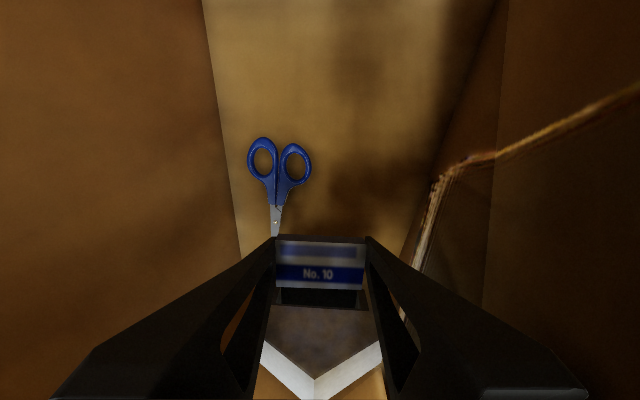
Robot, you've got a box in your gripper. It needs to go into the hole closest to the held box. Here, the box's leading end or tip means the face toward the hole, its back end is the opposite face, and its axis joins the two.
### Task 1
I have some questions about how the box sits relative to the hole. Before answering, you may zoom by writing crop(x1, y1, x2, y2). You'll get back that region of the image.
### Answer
crop(230, 190, 390, 350)
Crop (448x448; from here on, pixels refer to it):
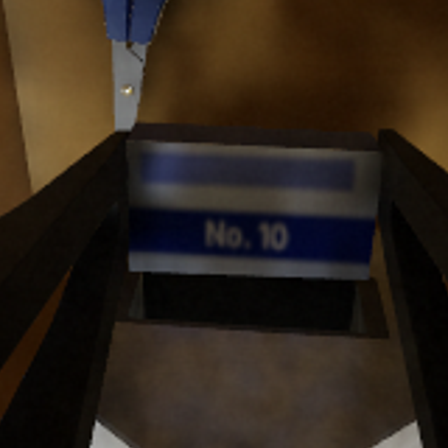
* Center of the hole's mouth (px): (247, 298)
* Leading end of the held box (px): (249, 259)
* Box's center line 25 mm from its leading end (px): (254, 147)
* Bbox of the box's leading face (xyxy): [128, 240, 369, 281]
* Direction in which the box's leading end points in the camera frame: [-0.05, 0.99, 0.11]
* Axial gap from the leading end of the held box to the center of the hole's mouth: 13 mm
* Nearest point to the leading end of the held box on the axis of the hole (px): (249, 252)
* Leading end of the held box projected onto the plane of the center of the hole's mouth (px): (246, 306)
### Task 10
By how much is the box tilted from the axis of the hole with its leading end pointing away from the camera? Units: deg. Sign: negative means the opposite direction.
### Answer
-14
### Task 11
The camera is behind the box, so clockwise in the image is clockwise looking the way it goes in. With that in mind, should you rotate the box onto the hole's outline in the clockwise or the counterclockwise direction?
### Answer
Rotate it in the clockwise direction.
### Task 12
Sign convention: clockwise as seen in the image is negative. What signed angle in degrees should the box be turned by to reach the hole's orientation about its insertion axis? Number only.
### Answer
-2
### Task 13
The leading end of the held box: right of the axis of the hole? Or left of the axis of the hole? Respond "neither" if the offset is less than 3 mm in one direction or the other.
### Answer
neither
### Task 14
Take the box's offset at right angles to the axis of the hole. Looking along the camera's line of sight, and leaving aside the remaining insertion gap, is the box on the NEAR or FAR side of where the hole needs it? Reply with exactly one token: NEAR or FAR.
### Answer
NEAR
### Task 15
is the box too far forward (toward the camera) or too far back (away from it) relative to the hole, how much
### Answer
too far forward, 2 mm
